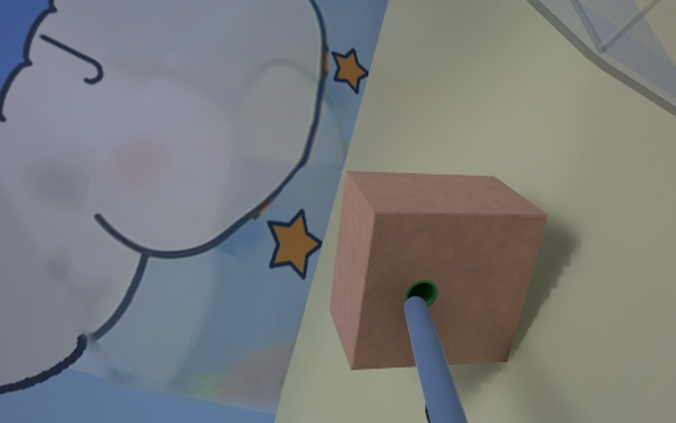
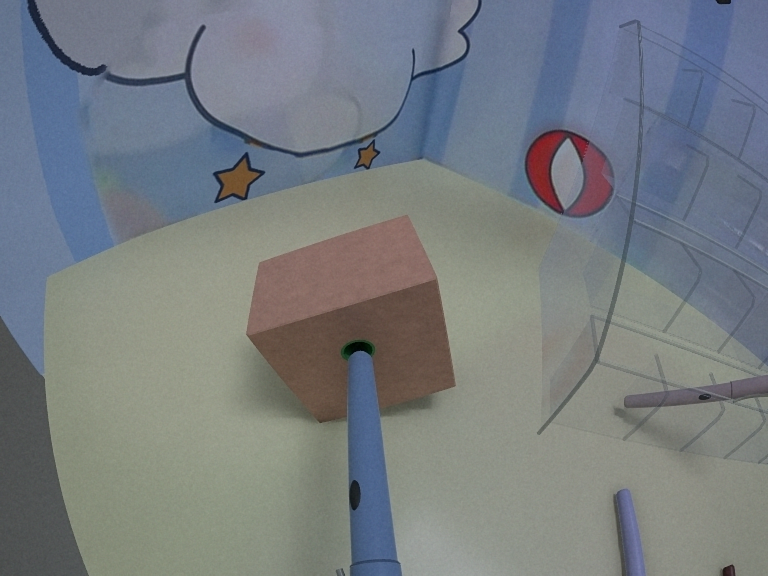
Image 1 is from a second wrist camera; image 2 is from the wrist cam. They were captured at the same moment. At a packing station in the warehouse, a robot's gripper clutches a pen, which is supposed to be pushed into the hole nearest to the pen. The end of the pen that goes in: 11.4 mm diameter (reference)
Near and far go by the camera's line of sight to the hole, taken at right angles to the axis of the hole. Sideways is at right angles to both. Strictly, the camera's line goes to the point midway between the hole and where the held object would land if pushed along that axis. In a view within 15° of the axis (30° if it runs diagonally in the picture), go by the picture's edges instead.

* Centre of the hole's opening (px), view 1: [421, 295]
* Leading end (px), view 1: [414, 303]
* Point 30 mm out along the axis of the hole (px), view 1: [447, 333]
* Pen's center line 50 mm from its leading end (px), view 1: [437, 381]
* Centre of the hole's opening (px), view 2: [358, 351]
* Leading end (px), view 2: [360, 357]
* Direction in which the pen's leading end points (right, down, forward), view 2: [-0.09, -0.51, 0.86]
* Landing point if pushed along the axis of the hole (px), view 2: [357, 339]
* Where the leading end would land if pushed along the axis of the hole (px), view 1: [406, 291]
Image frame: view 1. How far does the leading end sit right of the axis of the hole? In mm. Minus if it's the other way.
-5.0
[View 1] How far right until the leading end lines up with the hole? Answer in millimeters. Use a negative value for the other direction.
5.0
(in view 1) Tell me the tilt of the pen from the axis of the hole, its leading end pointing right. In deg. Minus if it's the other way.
9
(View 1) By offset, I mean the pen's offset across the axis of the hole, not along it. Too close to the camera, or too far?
Too close.
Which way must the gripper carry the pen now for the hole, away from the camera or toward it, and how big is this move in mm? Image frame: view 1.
Away from the camera, 6.4 mm.
